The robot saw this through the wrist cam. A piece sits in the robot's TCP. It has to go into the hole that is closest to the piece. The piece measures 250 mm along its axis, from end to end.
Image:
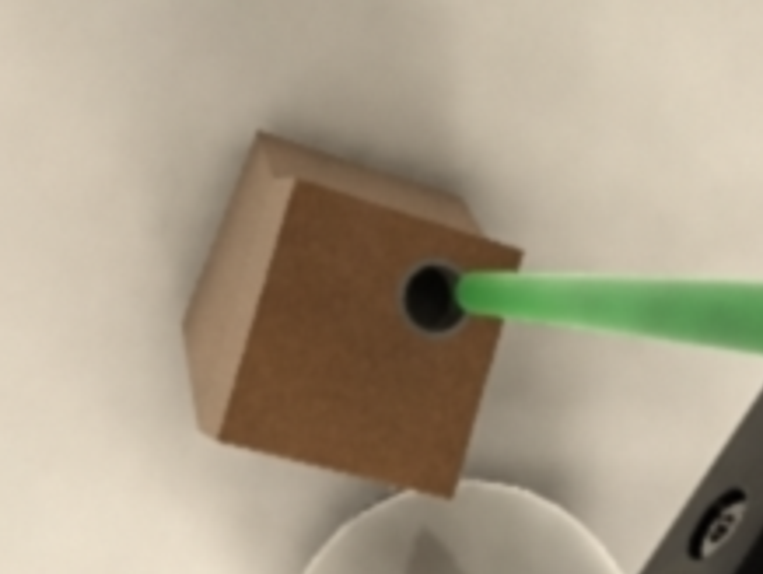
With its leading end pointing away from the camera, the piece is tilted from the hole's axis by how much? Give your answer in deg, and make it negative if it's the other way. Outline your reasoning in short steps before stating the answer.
Leading end at [475, 292]
50 mm back along its center line: [541, 298]
If it were straight, that would be at [578, 305]
The difference has a component of 37.1 px closer to the camera
At about 5.73 px/mm, that's 37.1 / 5.73 = 6.5 mm
Its back end leans asin(6.5 / 50) = 7° that way, so its leading end points farther from the camera
Final answer: 7

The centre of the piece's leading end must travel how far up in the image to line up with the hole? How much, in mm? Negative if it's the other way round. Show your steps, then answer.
Leading end at [475, 292], hole at [436, 298]
Gap along the axis ≈ 22.4 mm
Pushed straight in, it lands at [438, 287]
Its miss has a component of 11.2 px up in the image
Scale that way ≈ 4.98 px/mm
Offset = 11.2 / 4.98 = 2.2 mm
Final answer: -2.2

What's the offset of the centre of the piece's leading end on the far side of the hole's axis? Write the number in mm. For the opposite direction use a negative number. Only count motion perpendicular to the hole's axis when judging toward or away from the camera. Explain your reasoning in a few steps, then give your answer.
Leading end at [475, 292], hole at [436, 298]
Gap along the axis ≈ 22.4 mm
Pushed straight in, it lands at [438, 287]
Its miss has a component of 1.0 px farther from the camera
Scale that way ≈ 4.76 px/mm
Offset = 1.0 / 4.76 = 0.2 mm
Final answer: 0.2
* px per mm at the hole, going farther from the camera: 4.8
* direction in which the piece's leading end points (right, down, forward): [-0.29, -0.02, 0.96]
